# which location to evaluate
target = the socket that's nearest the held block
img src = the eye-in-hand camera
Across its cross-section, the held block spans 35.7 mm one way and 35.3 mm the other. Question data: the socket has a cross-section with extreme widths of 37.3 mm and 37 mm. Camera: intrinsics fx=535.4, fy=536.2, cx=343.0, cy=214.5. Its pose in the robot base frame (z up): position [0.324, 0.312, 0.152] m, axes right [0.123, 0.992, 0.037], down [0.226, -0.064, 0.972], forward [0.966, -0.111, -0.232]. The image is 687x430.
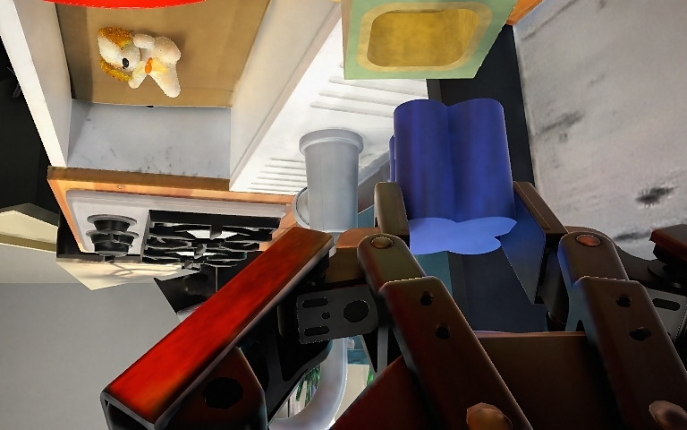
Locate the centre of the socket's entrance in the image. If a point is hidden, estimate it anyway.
(420, 40)
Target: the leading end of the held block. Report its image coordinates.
(443, 127)
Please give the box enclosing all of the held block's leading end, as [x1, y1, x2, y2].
[387, 97, 509, 152]
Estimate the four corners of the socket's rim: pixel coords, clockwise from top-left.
(374, 9), (486, 8), (457, 66), (364, 67)
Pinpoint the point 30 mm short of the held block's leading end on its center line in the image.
(449, 209)
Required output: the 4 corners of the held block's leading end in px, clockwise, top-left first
(394, 98), (509, 97), (482, 152), (387, 152)
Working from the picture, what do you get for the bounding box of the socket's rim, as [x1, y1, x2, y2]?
[364, 8, 486, 67]
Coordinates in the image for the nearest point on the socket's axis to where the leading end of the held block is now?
(427, 131)
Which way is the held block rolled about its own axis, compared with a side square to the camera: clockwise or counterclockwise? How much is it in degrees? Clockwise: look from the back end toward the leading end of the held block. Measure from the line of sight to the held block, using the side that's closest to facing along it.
clockwise, 11.4°
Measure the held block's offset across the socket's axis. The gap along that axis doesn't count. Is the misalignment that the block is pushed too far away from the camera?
No
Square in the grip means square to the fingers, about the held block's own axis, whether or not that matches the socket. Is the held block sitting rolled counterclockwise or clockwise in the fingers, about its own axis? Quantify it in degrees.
clockwise, 0.6°
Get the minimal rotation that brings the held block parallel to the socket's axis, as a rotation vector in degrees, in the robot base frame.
[-1, 8, 0]
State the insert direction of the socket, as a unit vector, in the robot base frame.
[0.00, 0.00, -1.00]
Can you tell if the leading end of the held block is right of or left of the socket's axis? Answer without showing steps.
right
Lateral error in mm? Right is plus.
5.4 mm
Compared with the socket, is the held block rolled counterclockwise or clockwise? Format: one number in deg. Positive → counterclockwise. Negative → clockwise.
3.0
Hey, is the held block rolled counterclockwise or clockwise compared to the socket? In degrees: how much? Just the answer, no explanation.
counterclockwise, 3.0°
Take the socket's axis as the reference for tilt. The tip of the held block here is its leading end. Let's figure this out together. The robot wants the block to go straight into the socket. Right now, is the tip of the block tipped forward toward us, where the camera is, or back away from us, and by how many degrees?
Back away from us, 8.3 degrees.
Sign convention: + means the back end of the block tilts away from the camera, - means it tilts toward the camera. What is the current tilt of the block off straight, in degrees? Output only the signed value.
-8.3
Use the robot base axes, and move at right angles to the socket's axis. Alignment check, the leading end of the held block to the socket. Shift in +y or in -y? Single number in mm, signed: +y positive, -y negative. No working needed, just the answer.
-5.2
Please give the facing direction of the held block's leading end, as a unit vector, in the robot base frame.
[0.14, 0.02, -0.99]
